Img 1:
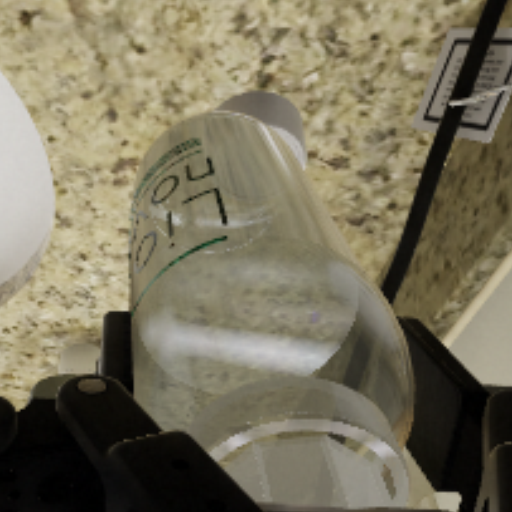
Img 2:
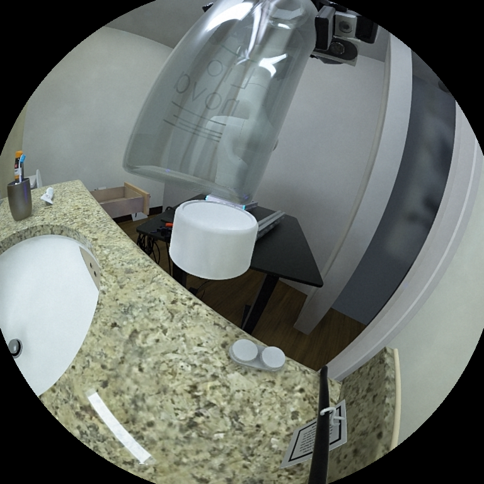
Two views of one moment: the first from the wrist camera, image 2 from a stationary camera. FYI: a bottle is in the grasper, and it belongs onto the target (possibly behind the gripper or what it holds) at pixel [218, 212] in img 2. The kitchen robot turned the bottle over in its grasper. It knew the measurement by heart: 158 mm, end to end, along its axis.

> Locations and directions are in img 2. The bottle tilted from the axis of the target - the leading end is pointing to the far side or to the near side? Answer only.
near side
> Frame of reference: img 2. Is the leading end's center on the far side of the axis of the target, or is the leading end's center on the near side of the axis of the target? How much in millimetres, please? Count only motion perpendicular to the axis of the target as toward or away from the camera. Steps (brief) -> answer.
Img 2: leading end at (185, 185), target at (218, 212)
Img 1: leading end at (213, 187), target at (257, 166)
Let g be the gap along the axis, d the offset away from img 2's camera, and s the offset to the right in img 2
s ≈ -14.9 mm
In img 2 it looks 8.0 mm out along the axis: 0.95 g + 0.32 d + 0.04 s = 8.0
In img 1 it looks 3.8 mm out along the axis: 0.57 g - 0.79 d - 0.22 s = 3.8
Solving: g = 7.5 mm, d = 4.7 mm
Answer: 4.7 mm to the far side
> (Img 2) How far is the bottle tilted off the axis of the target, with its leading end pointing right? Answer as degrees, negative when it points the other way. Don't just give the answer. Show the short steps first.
Leading end at (185, 185)
50 mm back along its center line: (228, 83)
If it were straight, that would be at (214, 70)
The difference has a component of 16.4 px right
At about 2.41 px/mm, that's 16.4 / 2.41 = 6.8 mm
Its rear end leans asin(6.8 / 50) = 8° that way, so its leading end points left
Answer: -8
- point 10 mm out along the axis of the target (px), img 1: (260, 182)
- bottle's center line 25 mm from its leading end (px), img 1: (221, 217)
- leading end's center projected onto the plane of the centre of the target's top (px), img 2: (183, 202)
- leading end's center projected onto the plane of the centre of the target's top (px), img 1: (212, 174)
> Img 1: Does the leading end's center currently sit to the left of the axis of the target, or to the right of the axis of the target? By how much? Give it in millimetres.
15.7 mm left
